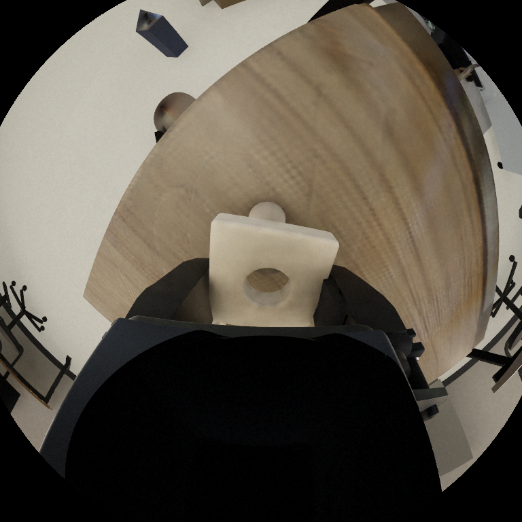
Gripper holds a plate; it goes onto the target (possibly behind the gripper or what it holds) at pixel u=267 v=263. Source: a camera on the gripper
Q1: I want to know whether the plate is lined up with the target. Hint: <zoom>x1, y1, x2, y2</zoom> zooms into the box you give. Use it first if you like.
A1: <zoom>160, 190, 340, 370</zoom>
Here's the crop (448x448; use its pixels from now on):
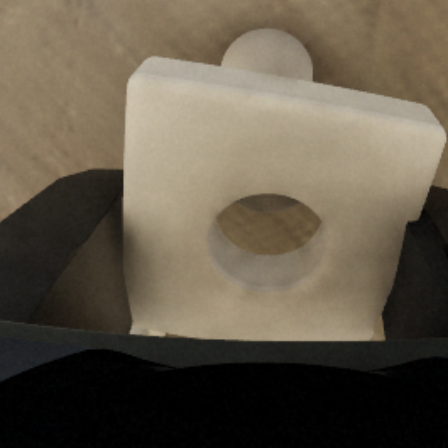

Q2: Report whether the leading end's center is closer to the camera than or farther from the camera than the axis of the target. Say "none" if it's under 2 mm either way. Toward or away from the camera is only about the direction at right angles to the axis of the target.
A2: Farther

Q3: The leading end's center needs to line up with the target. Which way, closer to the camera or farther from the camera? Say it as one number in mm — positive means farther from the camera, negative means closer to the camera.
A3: -4.3

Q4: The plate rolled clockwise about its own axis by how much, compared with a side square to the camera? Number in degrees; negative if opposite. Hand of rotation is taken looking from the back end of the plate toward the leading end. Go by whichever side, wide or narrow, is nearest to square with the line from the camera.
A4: 7.5

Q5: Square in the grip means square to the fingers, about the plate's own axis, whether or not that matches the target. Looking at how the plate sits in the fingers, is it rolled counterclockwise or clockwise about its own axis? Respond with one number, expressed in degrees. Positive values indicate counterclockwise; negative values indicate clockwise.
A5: -8.7

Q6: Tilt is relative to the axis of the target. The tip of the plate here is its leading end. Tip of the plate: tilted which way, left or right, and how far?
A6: 1.6° to the right

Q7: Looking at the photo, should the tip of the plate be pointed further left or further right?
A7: It should be pointed further left.

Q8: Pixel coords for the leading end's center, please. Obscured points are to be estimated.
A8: (266, 208)

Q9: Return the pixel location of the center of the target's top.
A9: (269, 183)

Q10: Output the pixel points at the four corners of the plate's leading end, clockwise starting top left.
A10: (144, 53), (432, 100), (356, 322), (135, 291)

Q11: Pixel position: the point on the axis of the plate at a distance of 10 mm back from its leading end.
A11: (265, 245)

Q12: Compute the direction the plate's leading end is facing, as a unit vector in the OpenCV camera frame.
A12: [0.05, -0.48, 0.87]

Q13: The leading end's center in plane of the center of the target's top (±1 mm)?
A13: Yes

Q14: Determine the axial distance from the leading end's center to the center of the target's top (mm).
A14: 0.8 mm

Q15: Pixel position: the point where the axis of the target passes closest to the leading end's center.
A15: (269, 186)

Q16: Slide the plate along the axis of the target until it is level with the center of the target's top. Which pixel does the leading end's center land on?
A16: (266, 206)

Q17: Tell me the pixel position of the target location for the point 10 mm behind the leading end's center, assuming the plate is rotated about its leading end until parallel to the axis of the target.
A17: (267, 244)
